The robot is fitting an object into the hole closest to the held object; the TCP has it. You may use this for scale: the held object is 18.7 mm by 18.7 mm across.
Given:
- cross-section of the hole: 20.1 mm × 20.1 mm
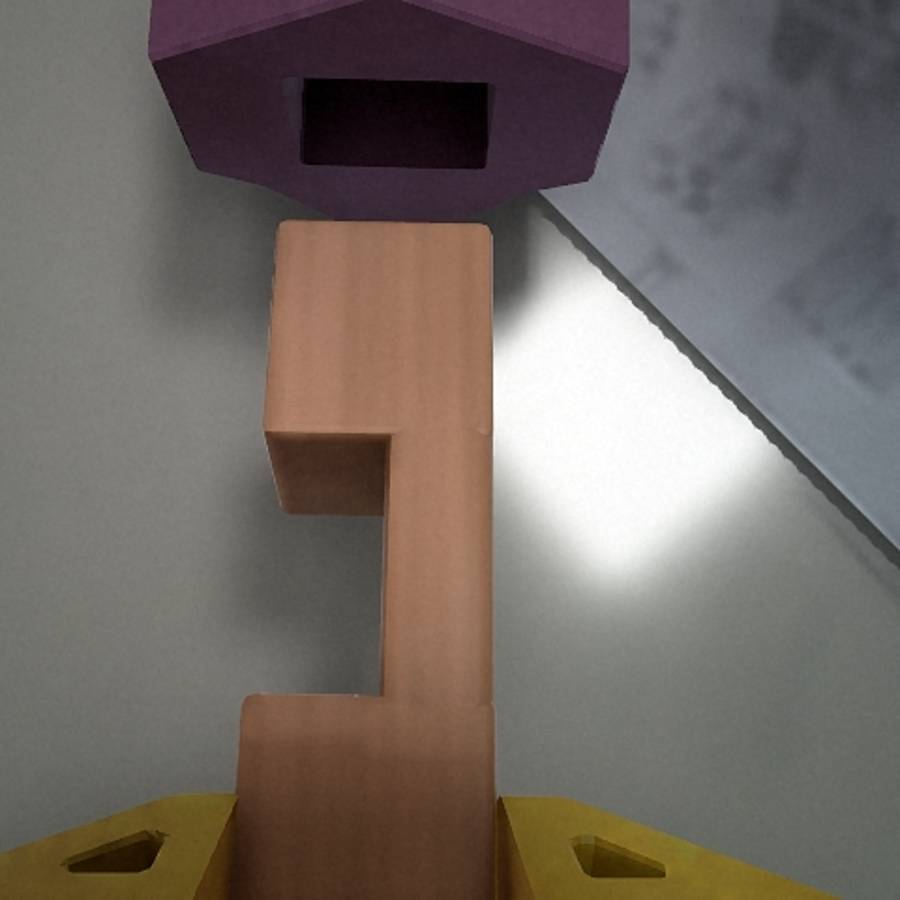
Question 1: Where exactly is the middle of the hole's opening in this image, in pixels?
(390, 127)
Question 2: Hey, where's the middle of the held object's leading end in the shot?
(385, 275)
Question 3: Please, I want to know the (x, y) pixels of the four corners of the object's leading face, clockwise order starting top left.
(275, 215), (493, 219), (481, 327), (293, 324)
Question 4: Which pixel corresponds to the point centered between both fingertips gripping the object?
(365, 847)
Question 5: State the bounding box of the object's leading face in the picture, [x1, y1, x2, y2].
[275, 215, 493, 327]
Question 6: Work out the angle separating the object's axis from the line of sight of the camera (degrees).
57.9
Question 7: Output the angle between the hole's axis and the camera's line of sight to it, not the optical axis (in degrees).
65.2
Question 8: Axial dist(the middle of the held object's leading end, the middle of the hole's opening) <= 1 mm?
No
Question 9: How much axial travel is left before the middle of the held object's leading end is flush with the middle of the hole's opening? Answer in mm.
18 mm
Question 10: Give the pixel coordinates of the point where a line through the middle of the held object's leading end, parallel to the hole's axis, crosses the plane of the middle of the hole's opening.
(392, 96)
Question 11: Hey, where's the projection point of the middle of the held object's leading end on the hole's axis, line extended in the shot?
(384, 297)
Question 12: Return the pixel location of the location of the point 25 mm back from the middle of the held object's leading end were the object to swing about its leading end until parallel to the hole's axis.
(375, 543)
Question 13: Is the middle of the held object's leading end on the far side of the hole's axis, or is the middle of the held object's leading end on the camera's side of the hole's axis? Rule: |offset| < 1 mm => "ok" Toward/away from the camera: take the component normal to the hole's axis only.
Camera's side
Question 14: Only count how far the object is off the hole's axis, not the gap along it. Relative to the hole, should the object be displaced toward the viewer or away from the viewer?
Away from the viewer
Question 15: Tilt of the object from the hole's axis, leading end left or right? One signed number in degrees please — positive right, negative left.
-0.2
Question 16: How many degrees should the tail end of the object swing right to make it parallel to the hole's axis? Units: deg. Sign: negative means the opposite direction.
-0.2
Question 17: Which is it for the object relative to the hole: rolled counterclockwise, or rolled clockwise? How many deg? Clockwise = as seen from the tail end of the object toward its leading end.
0.3° clockwise
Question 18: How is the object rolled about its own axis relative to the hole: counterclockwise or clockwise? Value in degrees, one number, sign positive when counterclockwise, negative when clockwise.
-0.3
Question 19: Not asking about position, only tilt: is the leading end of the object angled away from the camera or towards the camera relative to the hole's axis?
Away
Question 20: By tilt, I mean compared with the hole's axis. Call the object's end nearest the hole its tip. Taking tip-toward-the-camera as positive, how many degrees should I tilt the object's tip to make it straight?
13.7 degrees
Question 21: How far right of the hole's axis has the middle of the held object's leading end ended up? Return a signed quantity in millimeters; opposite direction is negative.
0
